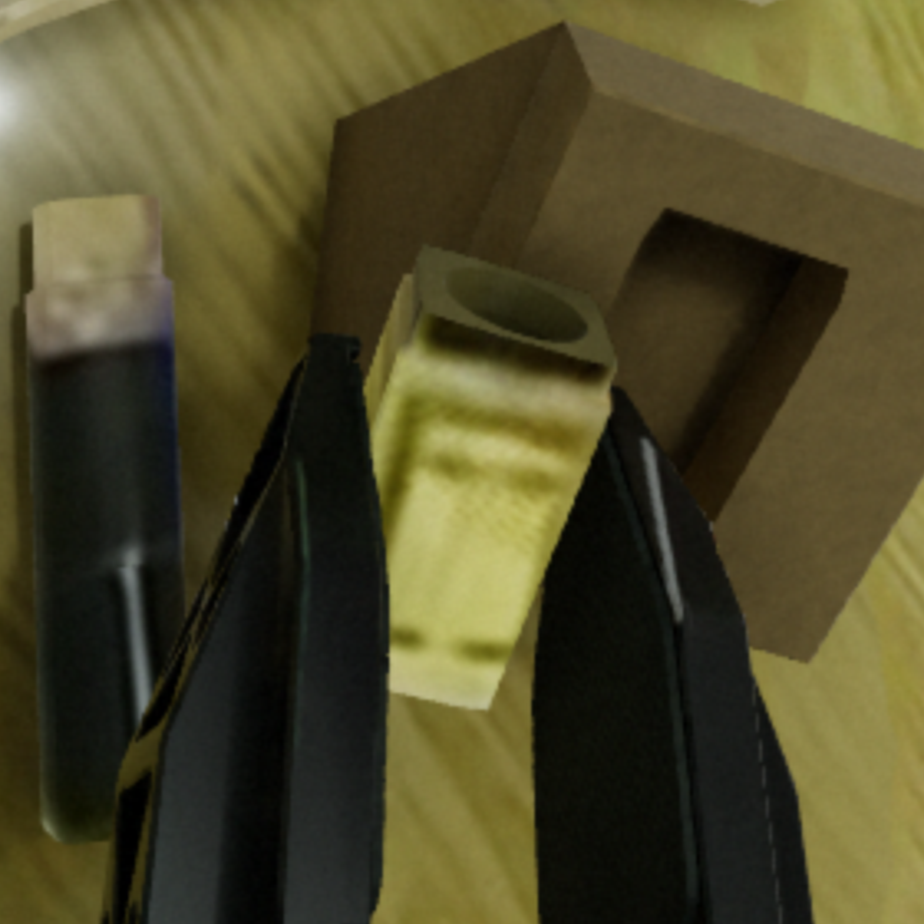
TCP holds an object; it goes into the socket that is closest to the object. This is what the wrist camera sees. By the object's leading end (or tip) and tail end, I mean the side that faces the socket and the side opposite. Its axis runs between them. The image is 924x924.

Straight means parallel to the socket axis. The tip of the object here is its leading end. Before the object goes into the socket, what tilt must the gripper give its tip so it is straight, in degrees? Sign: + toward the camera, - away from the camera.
+5°
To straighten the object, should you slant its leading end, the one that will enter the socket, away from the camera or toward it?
toward
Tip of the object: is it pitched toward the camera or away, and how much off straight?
Away, 5°
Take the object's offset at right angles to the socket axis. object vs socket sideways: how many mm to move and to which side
26.5 mm, right
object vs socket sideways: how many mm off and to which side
26.5 mm, left
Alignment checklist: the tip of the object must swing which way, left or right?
right
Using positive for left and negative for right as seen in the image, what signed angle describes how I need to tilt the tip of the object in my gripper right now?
-2°
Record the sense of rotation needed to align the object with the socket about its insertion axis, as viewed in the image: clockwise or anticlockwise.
clockwise
